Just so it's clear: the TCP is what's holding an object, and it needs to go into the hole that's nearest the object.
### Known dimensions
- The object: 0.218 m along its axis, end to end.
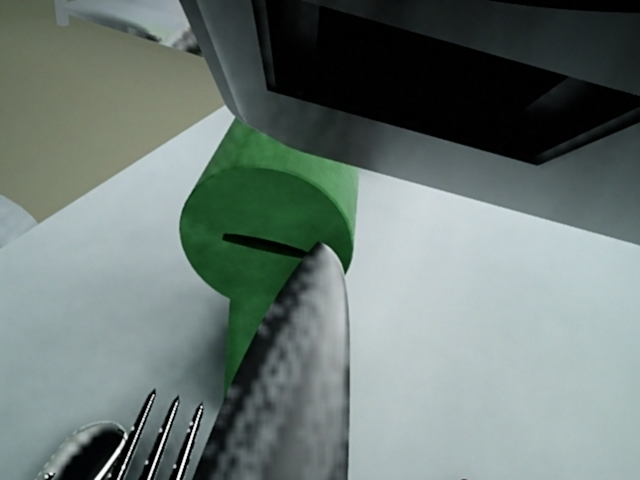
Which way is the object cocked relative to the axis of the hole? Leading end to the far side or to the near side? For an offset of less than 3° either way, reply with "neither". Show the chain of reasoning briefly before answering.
If it were straight, the object would be seen about 36° from end-on
It's seen about 36° from end-on
Its back end leans 36 - 36 = 0°
Answer: neither

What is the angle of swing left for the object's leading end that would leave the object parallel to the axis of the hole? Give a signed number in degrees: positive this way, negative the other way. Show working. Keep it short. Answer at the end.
Leading end at (323, 244)
30 mm back along its center line: (297, 375)
If it were straight, that would be at (303, 375)
The difference has a component of 6.0 px left
At about 7.51 px/mm, that's 6.0 / 7.51 = 0.8 mm
Its back end leans asin(0.8 / 30) = 2° that way, so its leading end points right
Answer: 2

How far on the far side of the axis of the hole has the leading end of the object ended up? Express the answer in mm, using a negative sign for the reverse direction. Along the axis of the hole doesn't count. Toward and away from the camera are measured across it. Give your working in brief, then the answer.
Leading end at (323, 244), hole at (265, 245)
Gap along the axis ≈ 10.3 mm
Pushed straight in, it lands at (328, 213)
Its miss has a component of 45.4 px to the near side
Scale that way ≈ 4.09 px/mm
Offset = 45.4 / 4.09 = 11.1 mm
Answer: -11.1
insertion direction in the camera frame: [0.10, -0.57, 0.81]
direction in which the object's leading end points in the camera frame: [0.12, -0.58, 0.81]
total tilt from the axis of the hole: 2°
